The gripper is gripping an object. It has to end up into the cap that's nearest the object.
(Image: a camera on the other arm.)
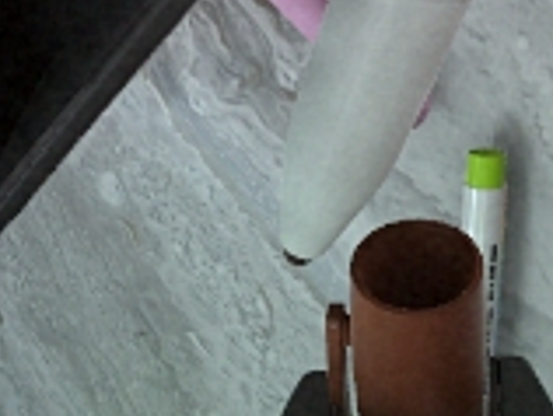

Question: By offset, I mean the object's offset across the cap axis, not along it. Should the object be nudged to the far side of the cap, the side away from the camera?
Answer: Yes
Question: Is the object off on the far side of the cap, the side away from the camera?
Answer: No
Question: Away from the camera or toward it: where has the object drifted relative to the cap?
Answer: Toward it
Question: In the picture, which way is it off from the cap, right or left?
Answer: left
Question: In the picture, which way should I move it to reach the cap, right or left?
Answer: right
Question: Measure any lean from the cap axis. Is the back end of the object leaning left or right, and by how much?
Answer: Right, 20°
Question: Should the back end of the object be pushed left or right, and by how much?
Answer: Left, 20°
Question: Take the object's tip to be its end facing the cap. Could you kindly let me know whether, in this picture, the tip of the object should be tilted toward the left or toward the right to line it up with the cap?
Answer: The tip should be tilted toward the right.
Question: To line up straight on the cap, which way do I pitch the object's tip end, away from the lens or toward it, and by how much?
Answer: Toward the lens, 2°
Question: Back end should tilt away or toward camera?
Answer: away
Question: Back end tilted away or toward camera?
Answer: toward
